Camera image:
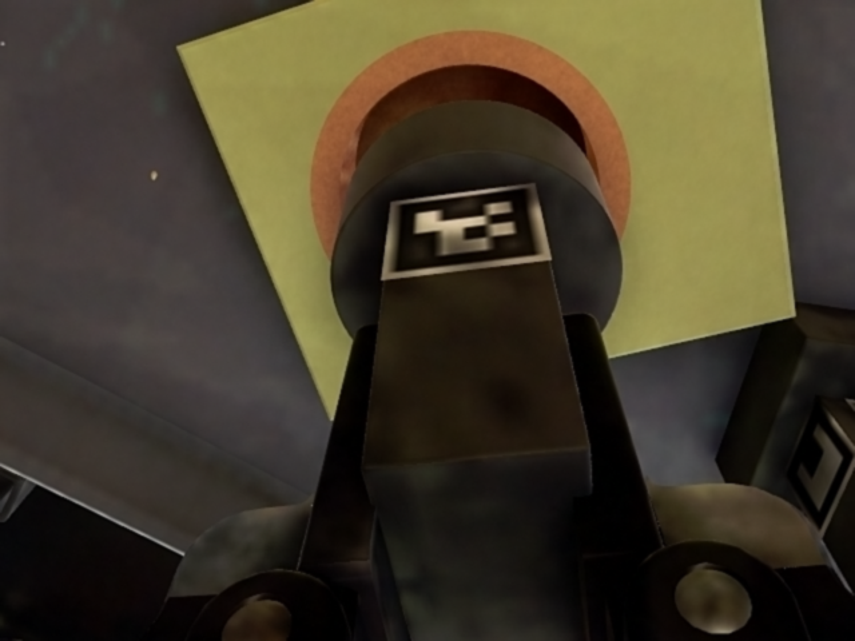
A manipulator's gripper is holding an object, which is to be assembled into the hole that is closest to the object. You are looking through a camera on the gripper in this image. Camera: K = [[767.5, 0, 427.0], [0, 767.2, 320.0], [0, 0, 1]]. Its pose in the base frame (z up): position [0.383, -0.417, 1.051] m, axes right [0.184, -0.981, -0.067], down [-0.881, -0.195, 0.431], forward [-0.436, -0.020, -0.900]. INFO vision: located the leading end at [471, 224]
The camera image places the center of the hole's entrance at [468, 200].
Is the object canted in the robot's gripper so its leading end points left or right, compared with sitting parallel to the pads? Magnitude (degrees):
left, 1°

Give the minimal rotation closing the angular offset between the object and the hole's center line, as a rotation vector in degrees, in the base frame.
[-5, 10, 0]

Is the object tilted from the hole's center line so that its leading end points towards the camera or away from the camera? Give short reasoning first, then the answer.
If it were straight, the object would be seen about 18° from end-on
It's seen about 29° from end-on
Its back end leans 29 - 18 = 11° away from the camera, so its leading end points towards the camera
=> towards

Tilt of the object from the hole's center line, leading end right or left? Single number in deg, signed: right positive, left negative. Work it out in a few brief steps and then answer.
Leading end at [471, 224]
50 mm back along its center line: [484, 442]
If it were straight, that would be at [464, 376]
The difference has a component of 24.8 px right
At about 9.3 px/mm, that's 24.8 / 9.3 = 2.7 mm
Its back end leans asin(2.7 / 50) = 3° that way, so its leading end points left
=> -3

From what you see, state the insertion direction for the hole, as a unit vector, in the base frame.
[0.00, 0.00, -1.00]

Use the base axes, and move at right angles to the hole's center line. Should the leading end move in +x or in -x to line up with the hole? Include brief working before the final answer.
Move right ≈ -0.8 mm, along [0.15, -0.99, 0.00]
Move away from the camera ≈ -1.8 mm, along [-0.99, -0.15, 0.00]
x: -0.8 × 0.15 + -1.8 × -0.99 = 1.7 mm
=> +x

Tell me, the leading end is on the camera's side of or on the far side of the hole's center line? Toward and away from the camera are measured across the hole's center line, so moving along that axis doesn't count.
far side

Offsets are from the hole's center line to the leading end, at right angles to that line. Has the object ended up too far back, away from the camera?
Yes

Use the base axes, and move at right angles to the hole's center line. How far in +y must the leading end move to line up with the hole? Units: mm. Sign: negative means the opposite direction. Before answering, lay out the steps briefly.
Move right ≈ -0.8 mm, along [0.15, -0.99, 0.00]
Move away from the camera ≈ -1.8 mm, along [-0.99, -0.15, 0.00]
y: -0.8 × -0.99 + -1.8 × -0.15 = 1.1 mm
=> 1.1

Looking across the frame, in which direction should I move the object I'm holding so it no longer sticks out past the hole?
To the left.

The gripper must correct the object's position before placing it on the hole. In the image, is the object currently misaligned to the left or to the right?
To the right

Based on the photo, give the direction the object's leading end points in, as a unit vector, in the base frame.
[0.17, 0.08, -0.98]
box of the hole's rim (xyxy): [340, 64, 600, 317]
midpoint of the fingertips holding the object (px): [485, 386]
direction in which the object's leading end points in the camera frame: [0.02, -0.59, 0.81]
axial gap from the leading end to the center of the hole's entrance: 7.2 mm
